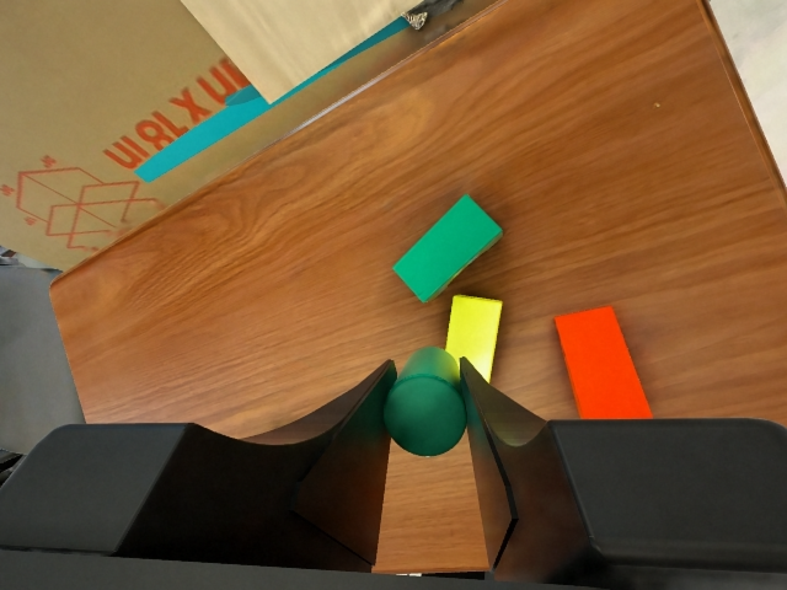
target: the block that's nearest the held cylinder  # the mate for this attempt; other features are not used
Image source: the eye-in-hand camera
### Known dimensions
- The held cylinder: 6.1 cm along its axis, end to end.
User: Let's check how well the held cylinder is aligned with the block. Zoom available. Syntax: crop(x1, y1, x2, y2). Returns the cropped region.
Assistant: crop(340, 240, 560, 460)
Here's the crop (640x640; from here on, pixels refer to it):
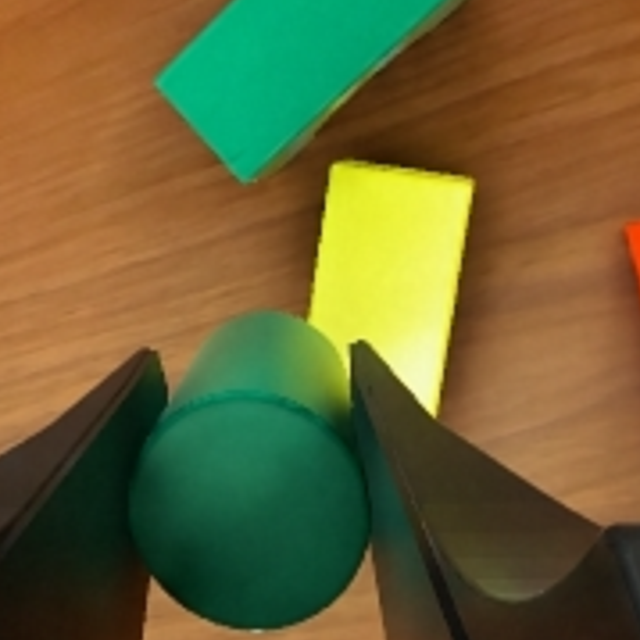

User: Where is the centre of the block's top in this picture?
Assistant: (378, 315)

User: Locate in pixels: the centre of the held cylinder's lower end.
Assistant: (268, 390)

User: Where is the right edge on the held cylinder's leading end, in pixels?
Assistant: (350, 394)

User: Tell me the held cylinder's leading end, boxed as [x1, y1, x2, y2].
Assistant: [188, 310, 350, 469]

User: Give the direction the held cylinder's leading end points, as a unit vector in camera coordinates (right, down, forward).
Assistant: [0.15, -0.03, 0.99]

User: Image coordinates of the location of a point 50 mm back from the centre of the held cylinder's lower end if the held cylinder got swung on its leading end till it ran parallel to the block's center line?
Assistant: (186, 498)

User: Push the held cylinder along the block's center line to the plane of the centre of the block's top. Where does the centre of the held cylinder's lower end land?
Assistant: (299, 349)

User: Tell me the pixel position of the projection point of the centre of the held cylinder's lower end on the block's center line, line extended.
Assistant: (359, 352)

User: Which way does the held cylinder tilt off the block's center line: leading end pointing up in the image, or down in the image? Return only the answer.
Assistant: Down

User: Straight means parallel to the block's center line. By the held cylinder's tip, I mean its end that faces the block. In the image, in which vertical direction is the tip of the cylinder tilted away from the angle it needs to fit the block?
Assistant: Down

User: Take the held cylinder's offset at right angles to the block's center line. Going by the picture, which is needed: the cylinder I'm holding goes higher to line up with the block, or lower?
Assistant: higher

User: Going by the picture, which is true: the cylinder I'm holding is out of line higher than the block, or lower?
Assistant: lower

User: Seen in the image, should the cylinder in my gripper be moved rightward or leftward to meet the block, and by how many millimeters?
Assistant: Rightward, 16.5 mm

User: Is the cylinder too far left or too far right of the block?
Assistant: left

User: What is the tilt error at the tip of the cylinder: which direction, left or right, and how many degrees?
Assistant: Left, 10.7°

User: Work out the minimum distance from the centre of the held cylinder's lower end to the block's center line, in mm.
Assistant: 18.6 mm
